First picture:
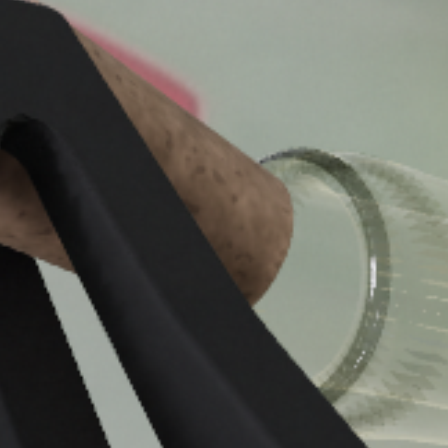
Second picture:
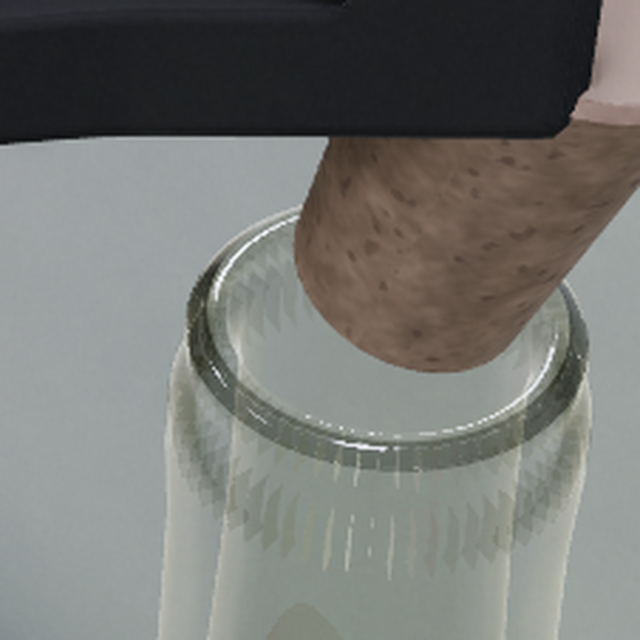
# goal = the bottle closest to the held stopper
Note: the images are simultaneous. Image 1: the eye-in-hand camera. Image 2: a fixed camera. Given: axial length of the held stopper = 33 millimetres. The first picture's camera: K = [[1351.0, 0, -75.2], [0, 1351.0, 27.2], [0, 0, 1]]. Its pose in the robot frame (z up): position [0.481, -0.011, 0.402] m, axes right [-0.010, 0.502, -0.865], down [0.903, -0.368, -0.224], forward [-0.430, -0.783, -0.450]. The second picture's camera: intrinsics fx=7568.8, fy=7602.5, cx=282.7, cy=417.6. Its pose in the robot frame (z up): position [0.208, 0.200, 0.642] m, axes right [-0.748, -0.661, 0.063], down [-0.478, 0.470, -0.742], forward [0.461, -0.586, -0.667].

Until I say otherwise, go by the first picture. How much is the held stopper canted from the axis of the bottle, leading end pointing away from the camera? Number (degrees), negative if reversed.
-10
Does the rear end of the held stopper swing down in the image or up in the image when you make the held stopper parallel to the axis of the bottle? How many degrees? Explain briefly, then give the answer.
Leading end at [241, 253]
10 mm back along its center line: [162, 208]
If it were straight, that would be at [163, 238]
The difference has a component of 28.9 px up in the image
At about 10.26 px/mm, that's 28.9 / 10.26 = 2.8 mm
Its rear end leans asin(2.8 / 10) = 16° that way, so its leading end points down in the image
Final answer: down, 16°
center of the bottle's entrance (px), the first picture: [276, 278]
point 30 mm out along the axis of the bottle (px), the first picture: [33, 232]
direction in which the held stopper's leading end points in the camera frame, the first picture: [0.84, 0.48, 0.25]
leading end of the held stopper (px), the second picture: [405, 279]
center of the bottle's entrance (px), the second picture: [388, 320]
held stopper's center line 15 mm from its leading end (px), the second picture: [483, 146]
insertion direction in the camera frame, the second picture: [-0.06, 0.74, 0.67]
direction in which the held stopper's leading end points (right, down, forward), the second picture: [-0.33, 0.57, 0.75]
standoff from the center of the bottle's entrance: 5.1 mm
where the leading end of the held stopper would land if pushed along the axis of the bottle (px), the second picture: [399, 336]
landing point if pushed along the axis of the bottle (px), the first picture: [279, 260]
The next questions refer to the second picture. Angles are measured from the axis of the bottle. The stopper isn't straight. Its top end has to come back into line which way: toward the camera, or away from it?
away
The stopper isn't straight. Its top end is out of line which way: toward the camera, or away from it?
toward
